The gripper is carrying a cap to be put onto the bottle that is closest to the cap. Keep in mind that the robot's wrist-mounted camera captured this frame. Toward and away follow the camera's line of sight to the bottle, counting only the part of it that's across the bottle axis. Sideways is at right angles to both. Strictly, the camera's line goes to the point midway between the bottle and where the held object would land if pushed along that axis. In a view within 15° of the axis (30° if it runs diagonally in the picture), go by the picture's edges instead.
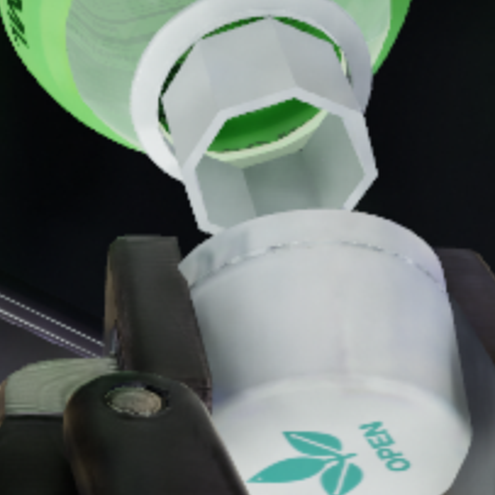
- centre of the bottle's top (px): (279, 173)
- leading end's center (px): (300, 296)
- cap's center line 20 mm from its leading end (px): (320, 457)
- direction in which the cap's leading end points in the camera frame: [0.03, -0.78, 0.62]
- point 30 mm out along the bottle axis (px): (333, 331)
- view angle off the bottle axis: 36.5°

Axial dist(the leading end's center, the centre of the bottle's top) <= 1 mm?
no
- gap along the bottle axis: 27 mm
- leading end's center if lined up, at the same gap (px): (327, 314)

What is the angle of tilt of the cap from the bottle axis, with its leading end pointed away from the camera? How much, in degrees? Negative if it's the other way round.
-11.6

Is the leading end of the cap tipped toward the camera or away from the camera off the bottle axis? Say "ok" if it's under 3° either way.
toward

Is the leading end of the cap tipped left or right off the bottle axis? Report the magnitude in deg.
right, 8.8°

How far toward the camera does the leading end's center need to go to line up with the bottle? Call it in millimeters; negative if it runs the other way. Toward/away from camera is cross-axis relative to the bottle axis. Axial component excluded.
-4

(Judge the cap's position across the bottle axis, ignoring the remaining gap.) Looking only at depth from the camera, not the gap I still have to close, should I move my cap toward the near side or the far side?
Toward the far side.
